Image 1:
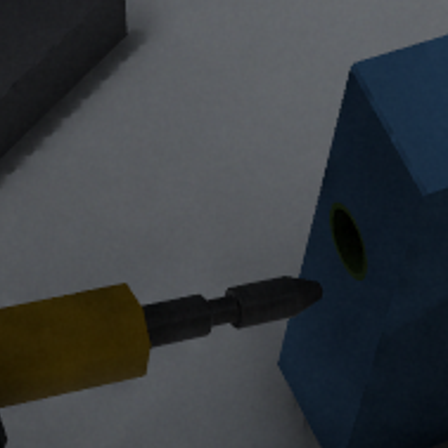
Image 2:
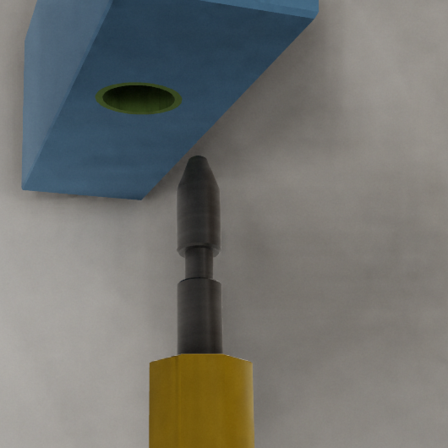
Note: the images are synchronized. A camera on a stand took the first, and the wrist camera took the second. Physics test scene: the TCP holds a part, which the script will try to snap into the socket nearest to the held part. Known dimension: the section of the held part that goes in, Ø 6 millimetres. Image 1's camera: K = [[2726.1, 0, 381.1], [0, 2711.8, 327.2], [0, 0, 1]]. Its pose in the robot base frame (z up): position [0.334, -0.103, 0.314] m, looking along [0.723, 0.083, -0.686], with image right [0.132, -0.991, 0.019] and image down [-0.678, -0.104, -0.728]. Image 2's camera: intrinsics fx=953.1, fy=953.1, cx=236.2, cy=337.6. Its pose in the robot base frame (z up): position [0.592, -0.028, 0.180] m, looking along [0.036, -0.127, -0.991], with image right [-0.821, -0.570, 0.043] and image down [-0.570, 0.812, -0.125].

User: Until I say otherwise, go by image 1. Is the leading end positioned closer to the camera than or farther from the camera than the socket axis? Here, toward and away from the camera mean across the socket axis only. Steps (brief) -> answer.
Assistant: Image 1: leading end at [319, 290], socket at [348, 241]
Image 2: leading end at [197, 158], socket at [138, 99]
Let g be the gap along the axis, d the offset away from image 1's camera, and s the offset downward in image 1
s ≈ 5.3 mm
In image 1 it looks 6.0 mm out along the axis: 0.94 g + 0.35 d = 6.0
In image 2 it looks 8.1 mm across the axis (right is positive): -0.66 d + 0.75 s = 8.1
Solving: g = 8.7 mm, d = -6.2 mm
So: Closer
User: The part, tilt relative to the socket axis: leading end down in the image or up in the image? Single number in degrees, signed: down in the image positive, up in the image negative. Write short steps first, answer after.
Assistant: Leading end at [319, 290]
30 mm back along its center line: [126, 331]
If it were straight, that would be at [124, 355]
The difference has a component of 22.3 px up in the image
At about 7.28 px/mm, that's 22.3 / 7.28 = 3.1 mm
Its tail end leans asin(3.1 / 30) = 6° that way, so its leading end points down in the image
So: +6
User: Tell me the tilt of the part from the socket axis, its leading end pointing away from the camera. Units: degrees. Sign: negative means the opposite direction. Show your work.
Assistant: If it were straight, the part would be seen about 71° from end-on
It's seen about 64° from end-on
Its tail end leans 71 - 64 = 7° closer to the camera, so its leading end points farther from the camera
So: +7
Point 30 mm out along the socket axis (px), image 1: [158, 303]
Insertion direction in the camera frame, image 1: [0.89, -0.30, 0.35]
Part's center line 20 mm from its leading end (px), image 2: [199, 296]
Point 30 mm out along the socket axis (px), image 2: [137, 313]
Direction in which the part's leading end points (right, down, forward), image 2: [-0.02, -0.96, 0.27]
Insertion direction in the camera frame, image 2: [-0.01, -0.99, 0.12]
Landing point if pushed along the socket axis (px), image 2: [197, 97]
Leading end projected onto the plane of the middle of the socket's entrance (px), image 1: [374, 271]
